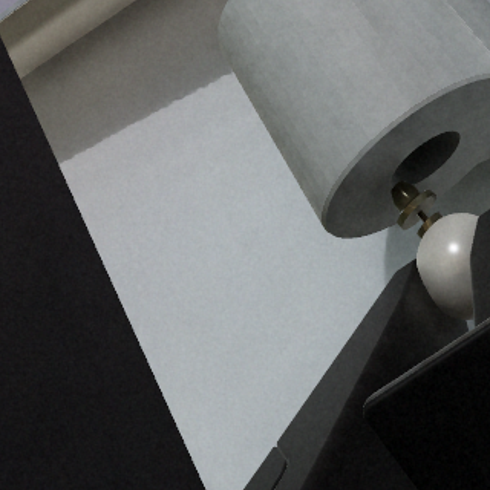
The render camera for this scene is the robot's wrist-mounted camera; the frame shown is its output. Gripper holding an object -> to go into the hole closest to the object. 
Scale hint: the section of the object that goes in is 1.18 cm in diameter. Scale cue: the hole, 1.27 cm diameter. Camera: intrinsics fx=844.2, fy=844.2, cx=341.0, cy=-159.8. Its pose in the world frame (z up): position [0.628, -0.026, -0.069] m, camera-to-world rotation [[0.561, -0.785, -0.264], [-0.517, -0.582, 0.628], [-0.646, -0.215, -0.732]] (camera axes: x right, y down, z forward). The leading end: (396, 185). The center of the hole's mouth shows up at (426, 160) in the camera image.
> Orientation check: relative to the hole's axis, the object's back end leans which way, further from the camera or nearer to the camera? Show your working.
Leading end at (396, 185)
10 mm back along its center line: (443, 241)
If it were straight, that would be at (436, 246)
The difference has a component of 1.3 px further from the camera
At about 2.06 px/mm, that's 1.3 / 2.06 = 0.6 mm
Its back end leans asin(0.6 / 10) = 3° that way, so its leading end points nearer to the camera
So: further
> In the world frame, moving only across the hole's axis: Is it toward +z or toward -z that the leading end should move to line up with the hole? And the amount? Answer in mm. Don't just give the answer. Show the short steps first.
Move to the right ≈ 5.7 mm, along [0.86, 0.00, -0.52]
Move further from the camera ≈ 3.0 mm, along [-0.52, 0.00, -0.86]
z: 5.7 × -0.52 + 3.0 × -0.86 = -5.5 mm
So: -z, 5.5 mm
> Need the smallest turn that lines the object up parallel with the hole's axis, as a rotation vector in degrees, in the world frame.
[-7, 0, -4]
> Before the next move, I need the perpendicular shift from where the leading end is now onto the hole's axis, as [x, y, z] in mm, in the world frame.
[3.3, 0.0, -5.5]
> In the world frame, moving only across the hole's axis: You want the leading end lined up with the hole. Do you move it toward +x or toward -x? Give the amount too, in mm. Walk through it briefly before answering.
Move to the right ≈ 5.7 mm, along [0.86, 0.00, -0.52]
Move further from the camera ≈ 3.0 mm, along [-0.52, 0.00, -0.86]
x: 5.7 × 0.86 + 3.0 × -0.52 = 3.3 mm
So: +x, 3.3 mm
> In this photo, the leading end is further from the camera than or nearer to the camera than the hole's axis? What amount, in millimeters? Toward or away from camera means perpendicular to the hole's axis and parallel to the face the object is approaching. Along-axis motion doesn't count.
nearer, 3.0 mm
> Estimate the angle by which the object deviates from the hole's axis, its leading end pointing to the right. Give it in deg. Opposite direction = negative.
-7
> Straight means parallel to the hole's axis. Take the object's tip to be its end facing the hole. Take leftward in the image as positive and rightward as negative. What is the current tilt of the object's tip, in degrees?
7°
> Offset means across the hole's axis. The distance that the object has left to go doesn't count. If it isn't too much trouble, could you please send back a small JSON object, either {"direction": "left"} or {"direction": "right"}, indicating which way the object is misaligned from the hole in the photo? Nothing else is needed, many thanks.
{"direction": "left"}
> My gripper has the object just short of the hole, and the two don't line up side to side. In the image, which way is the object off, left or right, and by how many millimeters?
Left, 5.7 mm
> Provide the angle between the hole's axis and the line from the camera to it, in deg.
71 deg
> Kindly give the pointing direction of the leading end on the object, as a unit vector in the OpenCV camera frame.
[-0.63, -0.55, 0.56]
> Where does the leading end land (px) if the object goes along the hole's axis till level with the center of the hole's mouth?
(391, 178)
